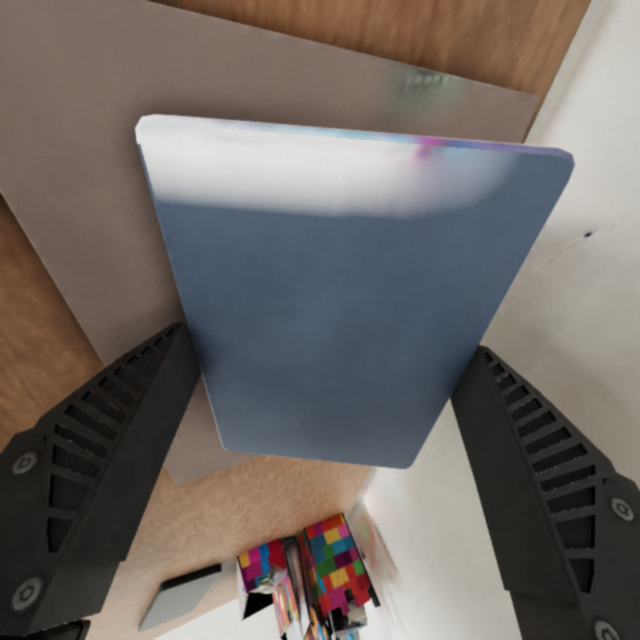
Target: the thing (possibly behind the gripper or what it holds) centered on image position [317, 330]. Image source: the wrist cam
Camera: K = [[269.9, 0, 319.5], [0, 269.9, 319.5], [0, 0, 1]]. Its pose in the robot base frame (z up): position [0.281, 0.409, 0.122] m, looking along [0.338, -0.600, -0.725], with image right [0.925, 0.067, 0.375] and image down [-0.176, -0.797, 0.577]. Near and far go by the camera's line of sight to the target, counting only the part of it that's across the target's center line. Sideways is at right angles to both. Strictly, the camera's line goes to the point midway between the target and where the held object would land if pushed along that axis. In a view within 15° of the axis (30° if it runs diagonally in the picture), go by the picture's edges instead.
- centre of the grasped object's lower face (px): [328, 343]
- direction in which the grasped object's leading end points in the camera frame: [0.07, -0.59, 0.81]
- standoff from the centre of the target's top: 32.6 mm
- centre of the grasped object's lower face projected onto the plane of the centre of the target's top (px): [303, 303]
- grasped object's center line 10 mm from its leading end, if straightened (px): [338, 359]

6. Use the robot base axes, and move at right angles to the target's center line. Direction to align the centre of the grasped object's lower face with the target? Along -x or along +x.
+x

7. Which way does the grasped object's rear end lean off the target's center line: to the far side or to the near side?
near side

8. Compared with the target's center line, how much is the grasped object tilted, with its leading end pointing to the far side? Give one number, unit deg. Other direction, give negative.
13

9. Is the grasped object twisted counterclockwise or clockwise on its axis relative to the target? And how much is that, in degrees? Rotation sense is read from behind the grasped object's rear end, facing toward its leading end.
0°

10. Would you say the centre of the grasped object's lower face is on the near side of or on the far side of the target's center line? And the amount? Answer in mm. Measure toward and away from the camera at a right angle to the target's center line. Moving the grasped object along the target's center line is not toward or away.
near side, 22.5 mm

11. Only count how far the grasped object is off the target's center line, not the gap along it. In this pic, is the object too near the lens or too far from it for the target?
Too near

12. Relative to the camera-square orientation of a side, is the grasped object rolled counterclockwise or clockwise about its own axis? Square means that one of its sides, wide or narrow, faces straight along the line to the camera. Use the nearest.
clockwise

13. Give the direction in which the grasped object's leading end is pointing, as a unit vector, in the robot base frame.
[0.44, -0.01, -0.90]

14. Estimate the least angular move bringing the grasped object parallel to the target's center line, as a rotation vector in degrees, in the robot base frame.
[1, 26, 0]

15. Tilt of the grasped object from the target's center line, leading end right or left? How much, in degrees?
right, 23°

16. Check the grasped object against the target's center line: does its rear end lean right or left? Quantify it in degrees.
left, 23°
